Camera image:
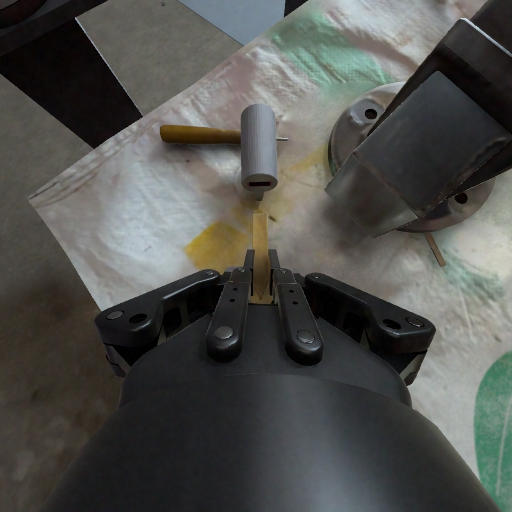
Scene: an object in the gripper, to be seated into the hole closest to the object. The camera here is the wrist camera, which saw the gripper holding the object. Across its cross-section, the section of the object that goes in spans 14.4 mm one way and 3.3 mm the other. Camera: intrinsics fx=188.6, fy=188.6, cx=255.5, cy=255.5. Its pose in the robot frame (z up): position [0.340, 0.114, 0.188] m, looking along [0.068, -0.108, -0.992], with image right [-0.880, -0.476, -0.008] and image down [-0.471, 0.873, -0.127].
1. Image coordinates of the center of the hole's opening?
[259, 184]
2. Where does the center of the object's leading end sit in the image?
[259, 213]
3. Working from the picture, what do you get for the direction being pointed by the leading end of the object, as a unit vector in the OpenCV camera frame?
[-0.01, -0.99, 0.15]
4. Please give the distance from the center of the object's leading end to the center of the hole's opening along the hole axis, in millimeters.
23.0
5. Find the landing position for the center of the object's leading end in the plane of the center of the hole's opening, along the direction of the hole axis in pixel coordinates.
[259, 189]
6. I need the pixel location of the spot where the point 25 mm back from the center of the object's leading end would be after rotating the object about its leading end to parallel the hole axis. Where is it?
[260, 241]
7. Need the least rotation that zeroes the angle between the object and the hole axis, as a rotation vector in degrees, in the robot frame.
[-1, -1, 1]
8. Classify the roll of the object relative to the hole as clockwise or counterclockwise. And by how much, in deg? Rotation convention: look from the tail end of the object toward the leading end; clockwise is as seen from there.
Hard to tell from this view: somewhere between 1 degree clockwise and 27 degrees counterclockwise. A closer look or another angle would help.
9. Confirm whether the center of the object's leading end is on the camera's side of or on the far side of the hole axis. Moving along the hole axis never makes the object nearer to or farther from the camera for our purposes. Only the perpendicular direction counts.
Far side
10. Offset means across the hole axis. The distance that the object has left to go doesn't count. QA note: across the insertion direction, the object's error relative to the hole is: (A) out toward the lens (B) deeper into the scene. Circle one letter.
B
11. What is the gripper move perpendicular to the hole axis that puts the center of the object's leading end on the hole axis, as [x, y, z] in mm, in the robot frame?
[-0.2, -0.1, 9.4]
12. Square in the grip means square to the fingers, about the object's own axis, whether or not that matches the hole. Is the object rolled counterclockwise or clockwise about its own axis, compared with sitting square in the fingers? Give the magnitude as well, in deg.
Unclear from this view: probably between 10 degrees counterclockwise and 38 degrees counterclockwise. A closer look or another angle would help.
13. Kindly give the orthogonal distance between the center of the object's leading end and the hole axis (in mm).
9.4
